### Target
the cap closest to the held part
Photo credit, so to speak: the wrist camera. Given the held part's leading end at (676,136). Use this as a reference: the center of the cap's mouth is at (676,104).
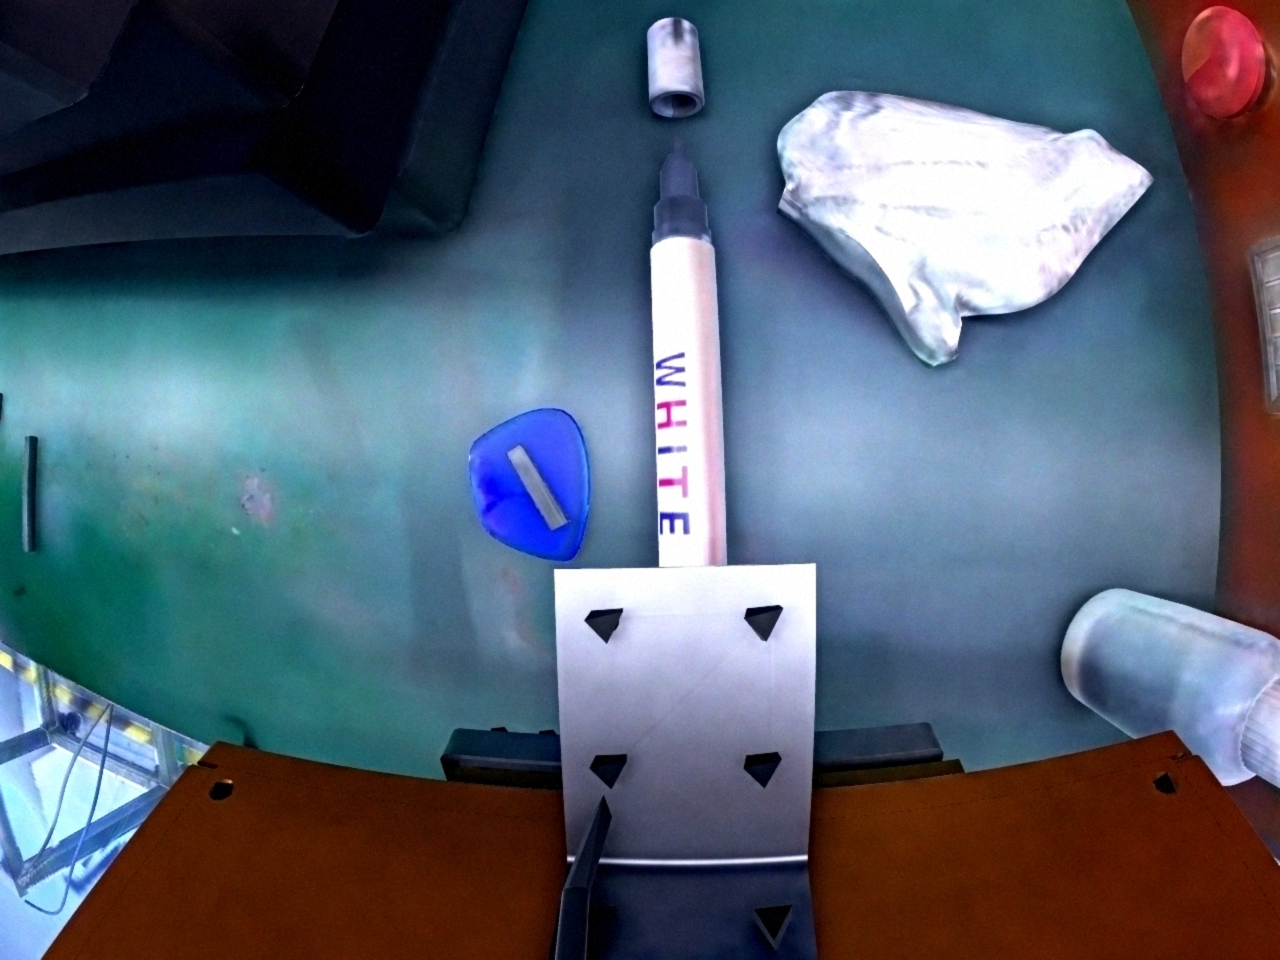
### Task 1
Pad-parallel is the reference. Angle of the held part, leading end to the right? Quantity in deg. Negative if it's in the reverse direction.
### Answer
0
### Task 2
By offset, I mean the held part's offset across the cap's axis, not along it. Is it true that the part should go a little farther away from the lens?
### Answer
Yes
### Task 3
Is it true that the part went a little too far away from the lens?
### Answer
No
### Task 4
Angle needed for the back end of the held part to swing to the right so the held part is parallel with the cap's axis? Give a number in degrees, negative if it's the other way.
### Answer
0
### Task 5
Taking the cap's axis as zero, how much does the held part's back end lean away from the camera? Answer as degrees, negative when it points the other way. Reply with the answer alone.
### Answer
-3
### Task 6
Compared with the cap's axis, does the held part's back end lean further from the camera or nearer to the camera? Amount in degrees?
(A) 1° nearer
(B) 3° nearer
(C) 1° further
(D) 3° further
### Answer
B
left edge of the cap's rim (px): (656,105)
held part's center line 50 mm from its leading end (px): (684,307)
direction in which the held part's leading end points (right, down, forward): [-0.03, -1.00, 0.03]
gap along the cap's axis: 11.9 mm
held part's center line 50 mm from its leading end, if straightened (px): (684,310)
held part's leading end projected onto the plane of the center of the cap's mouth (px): (674,101)
